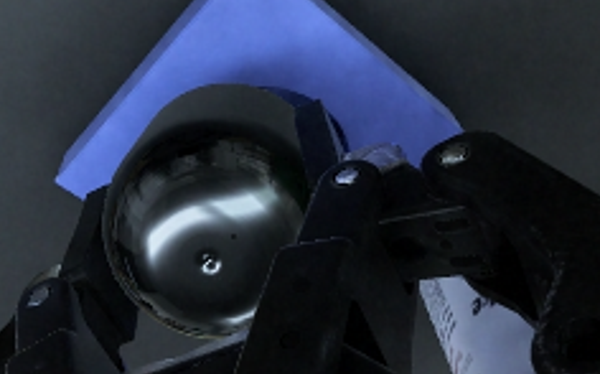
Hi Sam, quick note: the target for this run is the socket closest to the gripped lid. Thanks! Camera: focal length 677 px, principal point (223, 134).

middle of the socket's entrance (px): (258, 170)
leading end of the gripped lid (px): (229, 176)
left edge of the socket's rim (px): (167, 177)
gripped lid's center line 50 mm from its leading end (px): (209, 256)
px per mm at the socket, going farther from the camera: 2.9
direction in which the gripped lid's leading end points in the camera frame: [0.09, -0.27, 0.96]
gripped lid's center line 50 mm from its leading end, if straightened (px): (234, 301)
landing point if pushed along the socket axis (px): (228, 156)
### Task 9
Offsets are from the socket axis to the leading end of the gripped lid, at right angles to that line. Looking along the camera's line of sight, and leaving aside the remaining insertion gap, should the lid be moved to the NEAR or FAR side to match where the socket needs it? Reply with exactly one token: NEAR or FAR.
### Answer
FAR
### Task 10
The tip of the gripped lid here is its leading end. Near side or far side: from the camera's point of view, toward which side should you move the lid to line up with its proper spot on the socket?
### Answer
Far side
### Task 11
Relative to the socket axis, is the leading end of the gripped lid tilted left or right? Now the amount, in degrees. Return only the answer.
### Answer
right, 5 degrees
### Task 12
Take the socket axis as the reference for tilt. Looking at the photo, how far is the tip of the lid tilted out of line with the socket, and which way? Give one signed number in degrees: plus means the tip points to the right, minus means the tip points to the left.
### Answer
5°
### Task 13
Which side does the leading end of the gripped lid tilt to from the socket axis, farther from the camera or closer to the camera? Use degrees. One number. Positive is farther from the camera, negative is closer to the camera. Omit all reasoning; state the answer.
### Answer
13
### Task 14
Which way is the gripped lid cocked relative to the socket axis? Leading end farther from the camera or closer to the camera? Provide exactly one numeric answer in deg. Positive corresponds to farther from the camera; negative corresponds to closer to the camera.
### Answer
13
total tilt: 14 degrees
